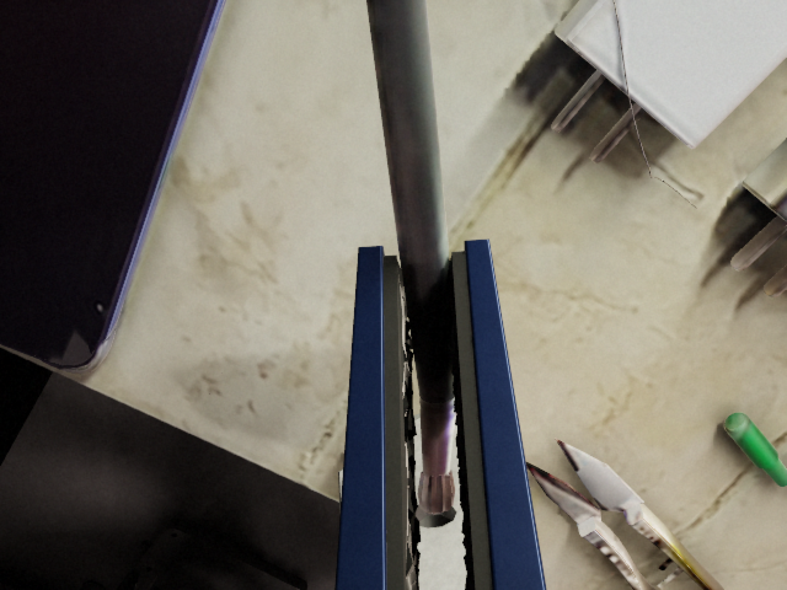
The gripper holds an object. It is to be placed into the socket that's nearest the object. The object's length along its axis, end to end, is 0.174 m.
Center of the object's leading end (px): (436, 510)
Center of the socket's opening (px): (432, 513)
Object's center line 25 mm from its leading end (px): (432, 449)
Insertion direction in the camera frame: [0.09, 0.56, 0.82]
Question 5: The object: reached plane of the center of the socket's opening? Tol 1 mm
No
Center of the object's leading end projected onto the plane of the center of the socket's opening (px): (439, 535)
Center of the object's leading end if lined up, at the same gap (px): (429, 486)
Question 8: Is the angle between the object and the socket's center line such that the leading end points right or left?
Left
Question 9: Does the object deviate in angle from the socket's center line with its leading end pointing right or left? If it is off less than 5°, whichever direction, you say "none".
none
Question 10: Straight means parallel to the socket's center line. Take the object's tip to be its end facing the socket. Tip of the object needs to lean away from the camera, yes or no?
Yes
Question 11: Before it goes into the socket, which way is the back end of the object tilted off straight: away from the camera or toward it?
The back end is tilted 10° away from the camera.
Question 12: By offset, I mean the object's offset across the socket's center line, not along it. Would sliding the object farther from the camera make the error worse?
No
